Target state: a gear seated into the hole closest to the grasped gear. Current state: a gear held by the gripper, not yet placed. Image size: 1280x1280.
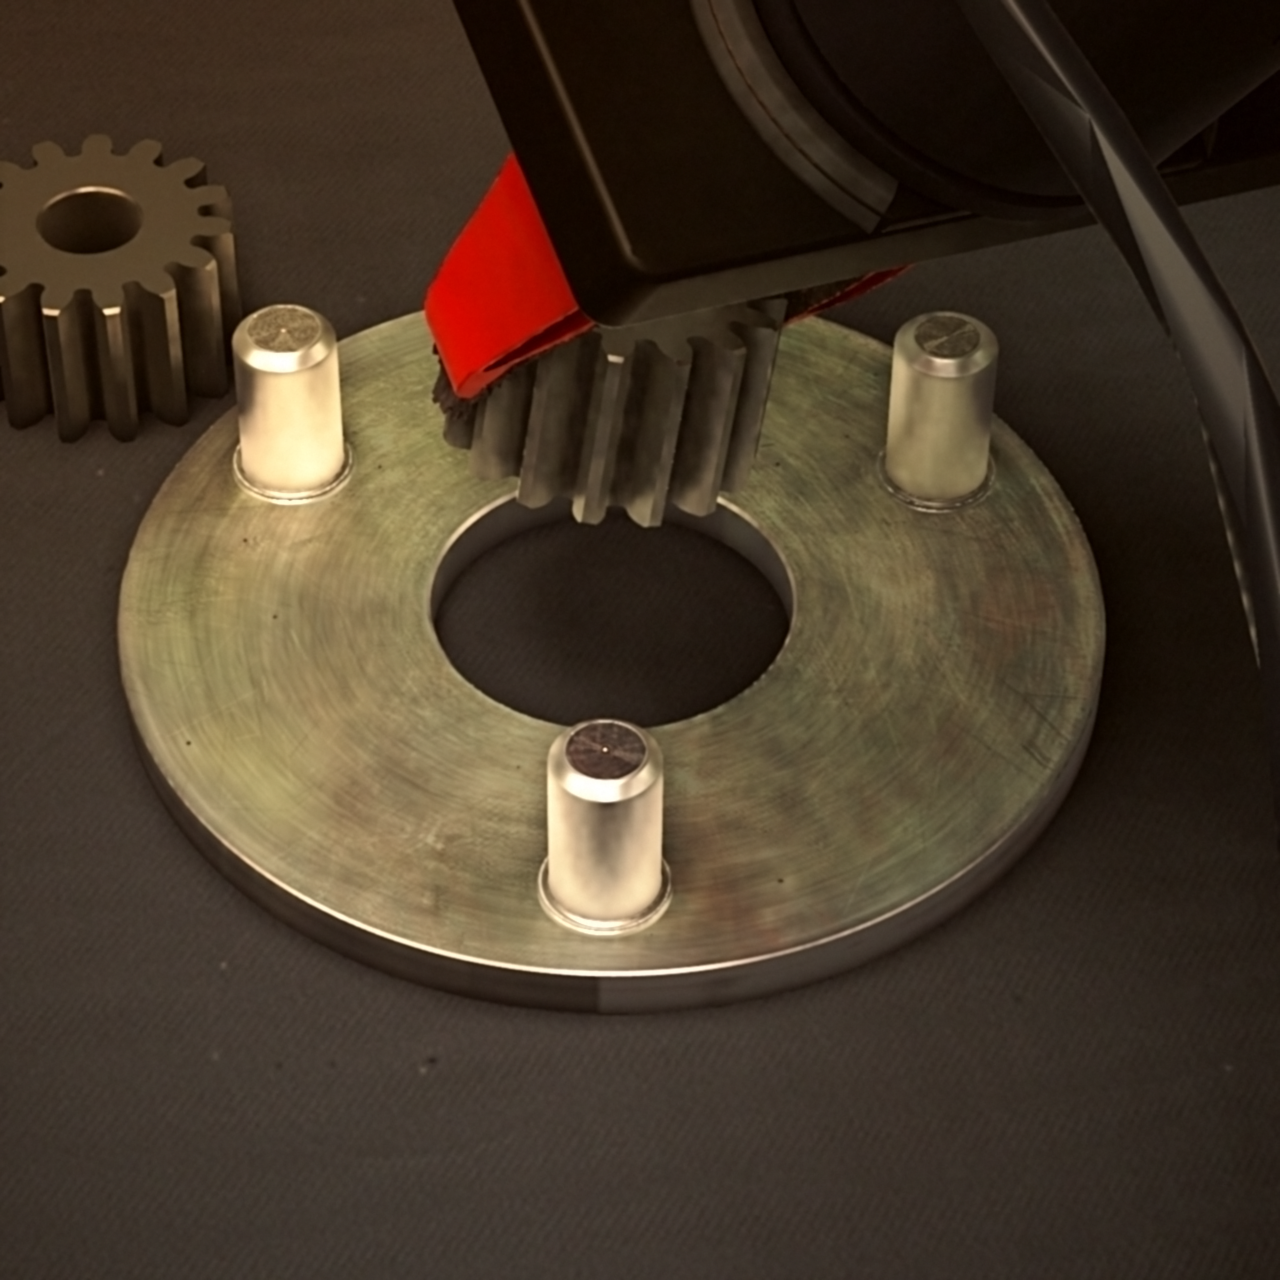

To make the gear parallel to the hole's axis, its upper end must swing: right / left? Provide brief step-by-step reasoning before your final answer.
Leading end at (598, 440)
10 mm back along its center line: (609, 376)
If it were straight, that would be at (598, 383)
The difference has a component of 10.9 px right
At about 7.6 px/mm, that's 10.9 / 7.6 = 1.4 mm
Its upper end leans asin(1.4 / 10) = 8° that way, so its leading end points left
Answer: left
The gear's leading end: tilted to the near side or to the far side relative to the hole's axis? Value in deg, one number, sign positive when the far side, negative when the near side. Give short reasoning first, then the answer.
Leading end at (598, 440)
10 mm back along its center line: (609, 376)
If it were straight, that would be at (598, 383)
The difference has a component of 8.3 px to the far side
At about 4.97 px/mm, that's 8.3 / 4.97 = 1.7 mm
Its upper end leans asin(1.7 / 10) = 10° that way, so its leading end points to the near side
Answer: -10
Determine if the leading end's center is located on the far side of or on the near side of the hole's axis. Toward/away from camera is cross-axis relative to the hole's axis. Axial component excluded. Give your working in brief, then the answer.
Leading end at (598, 440), hole at (612, 597)
Gap along the axis ≈ 31.1 mm
Pushed straight in, it lands at (597, 607)
Its miss has a component of 10.2 px to the near side
Scale that way ≈ 5.0 px/mm
Offset = 10.2 / 5.0 = 2.0 mm
Answer: near side
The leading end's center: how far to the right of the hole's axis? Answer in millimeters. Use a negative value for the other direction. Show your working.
Leading end at (598, 440), hole at (612, 597)
Gap along the axis ≈ 31.1 mm
Pushed straight in, it lands at (597, 607)
Its miss has a component of 14.1 px left
Scale that way ≈ 7.18 px/mm
Offset = 14.1 / 7.18 = 2.0 mm
Answer: -2.0
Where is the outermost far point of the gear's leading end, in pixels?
(595, 357)
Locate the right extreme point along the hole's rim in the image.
(795, 598)
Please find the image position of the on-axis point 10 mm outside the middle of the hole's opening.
(612, 545)
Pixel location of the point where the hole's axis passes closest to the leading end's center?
(613, 429)
